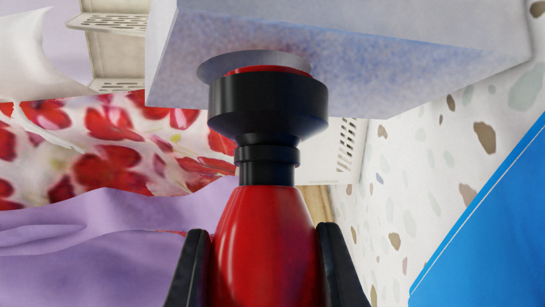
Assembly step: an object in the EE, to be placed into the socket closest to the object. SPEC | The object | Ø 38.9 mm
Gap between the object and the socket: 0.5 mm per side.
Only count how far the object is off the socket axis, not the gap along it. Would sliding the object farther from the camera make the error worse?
No

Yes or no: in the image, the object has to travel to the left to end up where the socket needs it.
Yes

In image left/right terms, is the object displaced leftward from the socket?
No

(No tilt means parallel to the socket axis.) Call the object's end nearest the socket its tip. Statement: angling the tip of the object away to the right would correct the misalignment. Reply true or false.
false

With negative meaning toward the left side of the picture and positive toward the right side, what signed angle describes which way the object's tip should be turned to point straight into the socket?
-3.9°

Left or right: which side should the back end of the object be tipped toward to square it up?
Right
